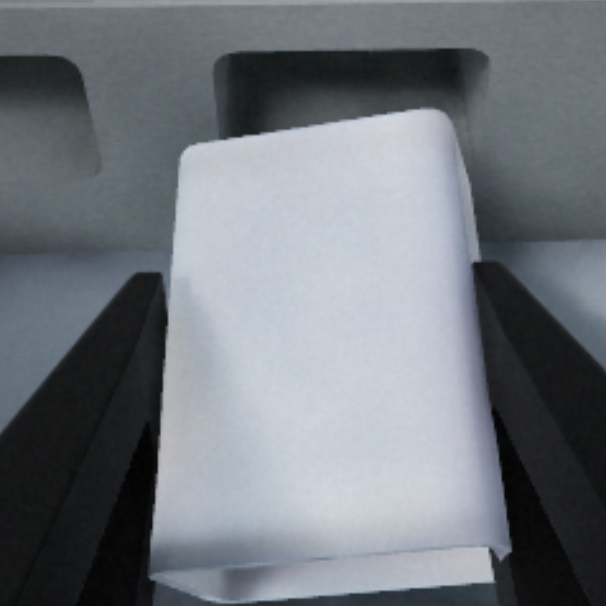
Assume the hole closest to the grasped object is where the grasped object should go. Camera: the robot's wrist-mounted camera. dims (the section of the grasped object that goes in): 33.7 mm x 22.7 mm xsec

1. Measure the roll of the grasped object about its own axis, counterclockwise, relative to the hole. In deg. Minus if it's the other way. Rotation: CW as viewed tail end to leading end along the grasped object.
14
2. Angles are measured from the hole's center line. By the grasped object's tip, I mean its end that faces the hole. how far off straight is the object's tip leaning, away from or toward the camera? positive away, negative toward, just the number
-11°
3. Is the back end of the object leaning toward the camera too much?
No
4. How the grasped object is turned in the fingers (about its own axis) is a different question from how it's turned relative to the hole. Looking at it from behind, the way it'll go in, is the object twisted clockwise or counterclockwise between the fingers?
counterclockwise
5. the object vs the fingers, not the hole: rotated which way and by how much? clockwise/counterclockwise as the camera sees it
counterclockwise, 14°
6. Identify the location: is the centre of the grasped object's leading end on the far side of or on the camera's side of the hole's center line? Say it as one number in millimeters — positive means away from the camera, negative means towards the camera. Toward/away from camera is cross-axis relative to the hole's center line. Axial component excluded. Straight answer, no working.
0.3
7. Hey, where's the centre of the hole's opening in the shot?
(351, 115)
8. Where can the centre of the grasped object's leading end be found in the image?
(329, 166)
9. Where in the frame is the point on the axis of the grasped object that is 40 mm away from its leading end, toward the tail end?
(342, 513)
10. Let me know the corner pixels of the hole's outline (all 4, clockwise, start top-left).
(210, 52), (494, 47), (474, 171), (223, 176)
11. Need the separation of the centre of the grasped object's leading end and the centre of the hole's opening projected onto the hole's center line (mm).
8.1 mm
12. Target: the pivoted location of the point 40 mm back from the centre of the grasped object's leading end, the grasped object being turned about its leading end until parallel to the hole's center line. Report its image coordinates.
(341, 489)
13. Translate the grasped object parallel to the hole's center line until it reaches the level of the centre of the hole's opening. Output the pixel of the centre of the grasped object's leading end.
(328, 118)
